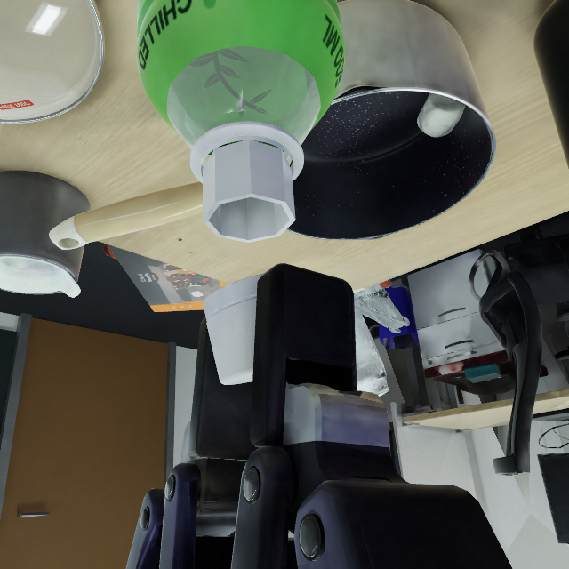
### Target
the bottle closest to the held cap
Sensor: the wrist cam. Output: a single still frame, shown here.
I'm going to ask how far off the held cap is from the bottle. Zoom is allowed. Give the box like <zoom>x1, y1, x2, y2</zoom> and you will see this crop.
<zoom>150, 160, 350, 360</zoom>
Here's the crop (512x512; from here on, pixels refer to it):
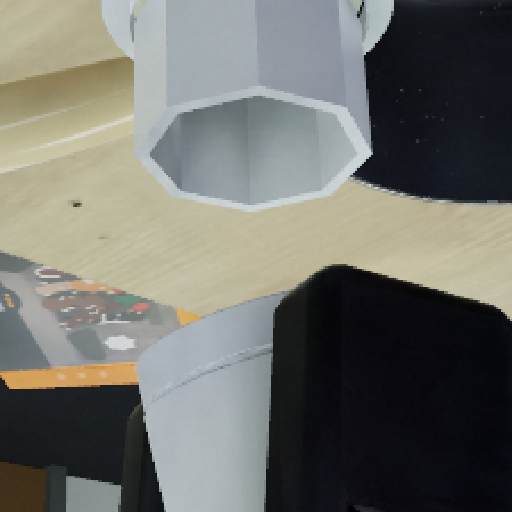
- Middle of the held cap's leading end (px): (284, 333)
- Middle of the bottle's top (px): (254, 154)
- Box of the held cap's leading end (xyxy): [134, 276, 429, 381]
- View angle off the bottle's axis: 58.6 degrees
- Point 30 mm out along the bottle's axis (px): (265, 425)
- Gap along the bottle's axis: 20.4 mm
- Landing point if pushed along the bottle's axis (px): (275, 155)
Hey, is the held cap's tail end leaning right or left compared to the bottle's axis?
Right
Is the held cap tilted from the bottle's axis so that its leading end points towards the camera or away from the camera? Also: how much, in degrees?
Towards, 7.9 degrees
